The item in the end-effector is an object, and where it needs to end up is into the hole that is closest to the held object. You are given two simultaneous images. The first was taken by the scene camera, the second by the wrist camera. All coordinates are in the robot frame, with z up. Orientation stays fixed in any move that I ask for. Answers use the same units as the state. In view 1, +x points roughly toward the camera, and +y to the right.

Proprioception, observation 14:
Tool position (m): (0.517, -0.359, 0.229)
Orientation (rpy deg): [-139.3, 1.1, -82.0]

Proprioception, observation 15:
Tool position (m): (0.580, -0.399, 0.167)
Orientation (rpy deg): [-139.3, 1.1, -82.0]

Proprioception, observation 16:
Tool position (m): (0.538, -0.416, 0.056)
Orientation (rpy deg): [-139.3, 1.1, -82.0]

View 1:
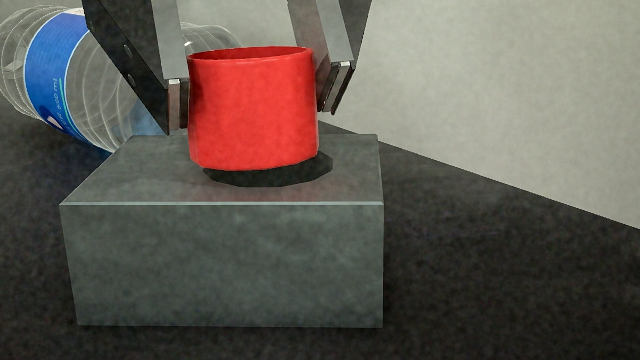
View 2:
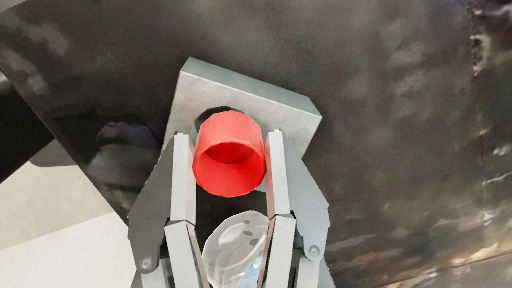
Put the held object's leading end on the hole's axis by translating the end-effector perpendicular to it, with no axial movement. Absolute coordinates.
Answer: (0.537, -0.412, 0.056)
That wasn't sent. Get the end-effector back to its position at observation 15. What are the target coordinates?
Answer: (0.580, -0.399, 0.167)
